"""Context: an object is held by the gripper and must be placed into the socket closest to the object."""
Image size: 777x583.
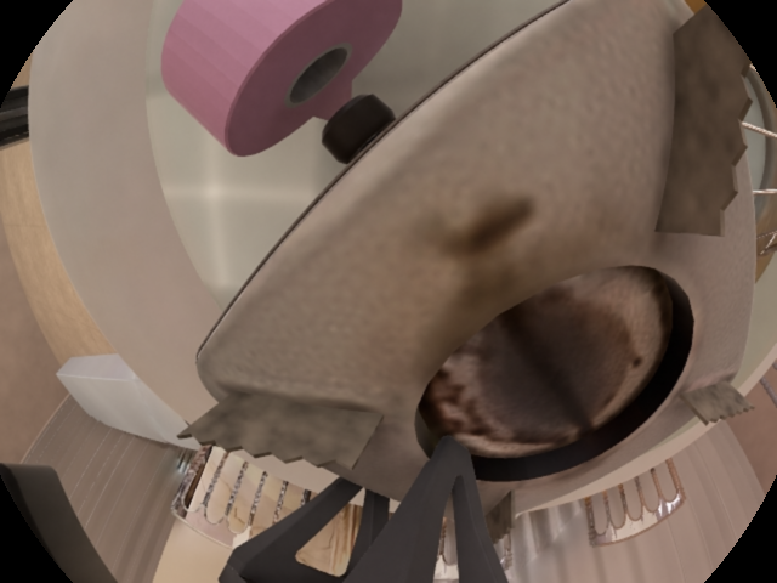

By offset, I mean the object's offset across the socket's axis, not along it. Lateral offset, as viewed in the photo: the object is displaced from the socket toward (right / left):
Left

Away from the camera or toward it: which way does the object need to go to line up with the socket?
away

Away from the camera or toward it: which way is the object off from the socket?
toward
